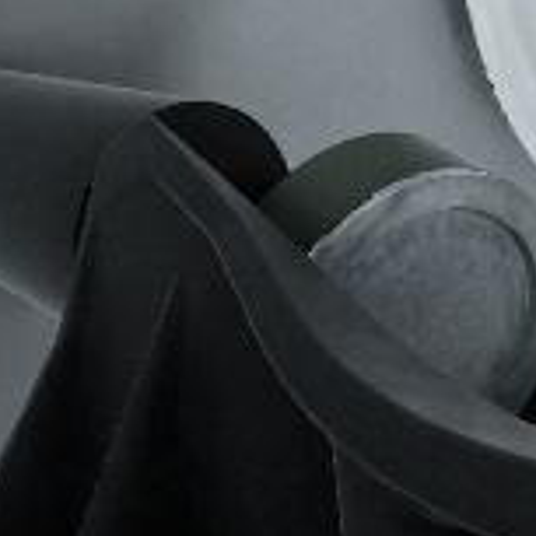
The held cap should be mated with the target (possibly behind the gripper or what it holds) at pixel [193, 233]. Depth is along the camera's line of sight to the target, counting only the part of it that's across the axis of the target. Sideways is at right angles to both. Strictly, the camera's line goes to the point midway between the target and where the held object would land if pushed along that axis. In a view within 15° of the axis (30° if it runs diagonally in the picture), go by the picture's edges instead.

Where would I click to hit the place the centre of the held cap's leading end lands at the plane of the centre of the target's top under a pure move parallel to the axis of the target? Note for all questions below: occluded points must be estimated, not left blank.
[194, 231]

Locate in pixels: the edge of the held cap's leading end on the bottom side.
[286, 436]

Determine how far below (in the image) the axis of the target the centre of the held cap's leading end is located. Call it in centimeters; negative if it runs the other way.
-0.03

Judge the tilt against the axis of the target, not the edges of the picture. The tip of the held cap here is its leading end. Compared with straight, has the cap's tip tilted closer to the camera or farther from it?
Farther from the camera.

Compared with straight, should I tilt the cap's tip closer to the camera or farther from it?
Closer to the camera.

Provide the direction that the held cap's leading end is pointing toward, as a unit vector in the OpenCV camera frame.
[-0.44, -0.24, 0.86]

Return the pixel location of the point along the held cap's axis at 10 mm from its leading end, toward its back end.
[411, 331]

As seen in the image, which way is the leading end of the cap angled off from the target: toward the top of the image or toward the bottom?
top

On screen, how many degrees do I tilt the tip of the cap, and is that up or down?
15°, down

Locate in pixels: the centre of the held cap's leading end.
[362, 289]

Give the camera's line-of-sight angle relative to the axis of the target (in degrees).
36

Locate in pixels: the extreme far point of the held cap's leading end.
[470, 330]
